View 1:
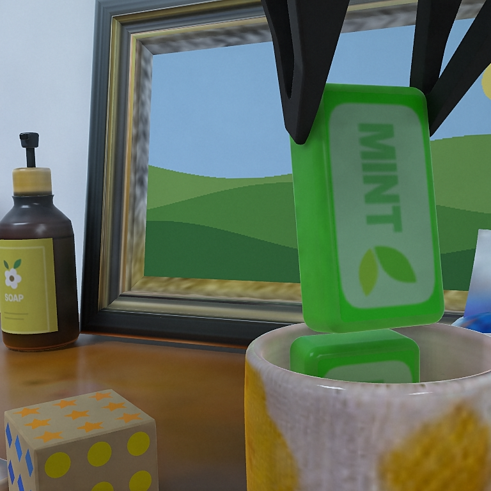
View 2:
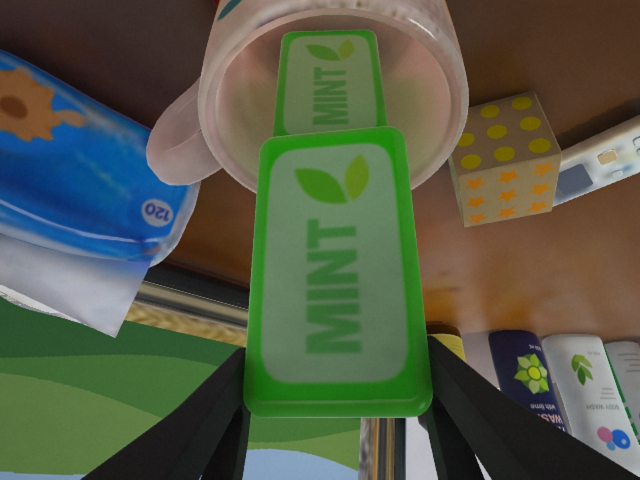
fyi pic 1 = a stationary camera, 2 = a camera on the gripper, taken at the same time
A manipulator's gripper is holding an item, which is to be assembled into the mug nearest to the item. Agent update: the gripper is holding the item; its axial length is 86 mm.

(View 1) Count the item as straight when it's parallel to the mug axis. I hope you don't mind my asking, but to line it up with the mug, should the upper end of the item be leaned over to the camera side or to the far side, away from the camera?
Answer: Camera side

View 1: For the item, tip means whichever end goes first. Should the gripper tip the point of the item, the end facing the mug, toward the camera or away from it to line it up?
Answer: Away from it

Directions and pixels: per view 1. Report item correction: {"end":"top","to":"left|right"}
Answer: {"end":"top","to":"right"}

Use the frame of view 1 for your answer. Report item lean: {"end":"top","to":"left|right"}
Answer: {"end":"top","to":"left"}

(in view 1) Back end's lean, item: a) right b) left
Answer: b
